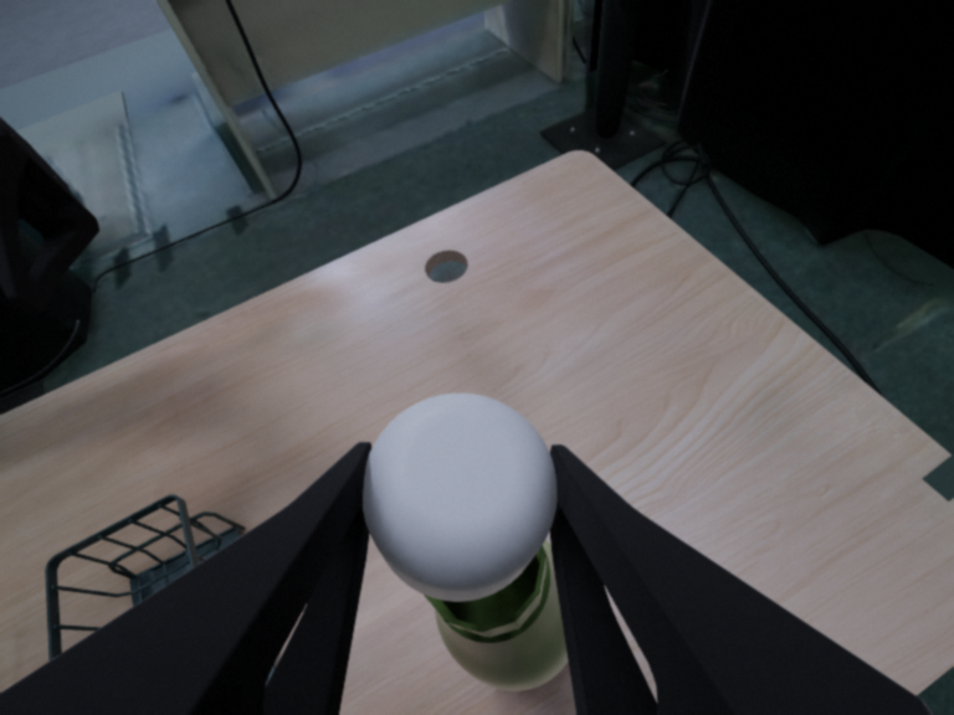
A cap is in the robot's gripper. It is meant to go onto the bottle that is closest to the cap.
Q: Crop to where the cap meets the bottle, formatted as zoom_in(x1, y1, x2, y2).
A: zoom_in(300, 380, 610, 690)
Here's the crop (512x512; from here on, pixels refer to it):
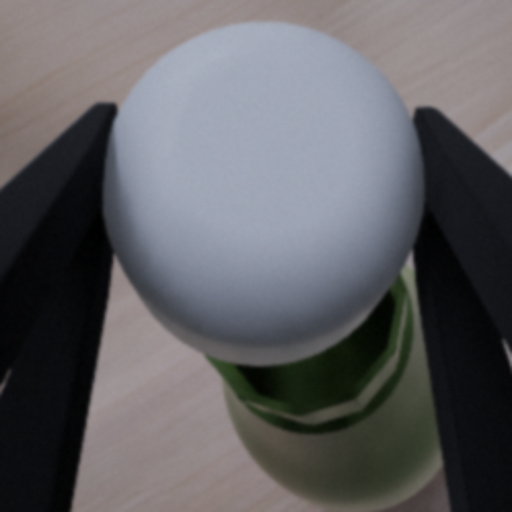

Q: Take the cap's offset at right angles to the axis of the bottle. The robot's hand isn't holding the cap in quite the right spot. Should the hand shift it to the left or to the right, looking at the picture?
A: It should shift it to the right.

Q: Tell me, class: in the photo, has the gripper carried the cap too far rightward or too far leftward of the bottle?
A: It has carried it too far leftward.

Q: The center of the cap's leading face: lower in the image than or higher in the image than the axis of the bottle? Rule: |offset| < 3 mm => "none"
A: Higher

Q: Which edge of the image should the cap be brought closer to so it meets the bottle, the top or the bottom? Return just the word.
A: bottom

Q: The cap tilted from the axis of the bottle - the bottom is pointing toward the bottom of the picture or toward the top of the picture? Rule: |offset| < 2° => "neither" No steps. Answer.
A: neither

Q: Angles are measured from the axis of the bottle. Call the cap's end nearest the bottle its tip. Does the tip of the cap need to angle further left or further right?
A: Further right

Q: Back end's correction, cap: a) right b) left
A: b

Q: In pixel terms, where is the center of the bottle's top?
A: (298, 294)

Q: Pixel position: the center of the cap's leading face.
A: (262, 211)

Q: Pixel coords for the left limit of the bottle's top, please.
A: (192, 297)

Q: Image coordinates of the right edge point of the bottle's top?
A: (405, 292)

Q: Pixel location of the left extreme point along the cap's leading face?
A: (120, 209)

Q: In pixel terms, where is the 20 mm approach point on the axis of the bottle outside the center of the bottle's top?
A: (284, 270)

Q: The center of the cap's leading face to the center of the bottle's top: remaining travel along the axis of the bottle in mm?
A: Hard to tell when looking along the axis: roughly 14 to 31 mm. A look from the side would settle it.

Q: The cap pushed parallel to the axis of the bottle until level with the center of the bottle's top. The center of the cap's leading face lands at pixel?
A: (283, 251)
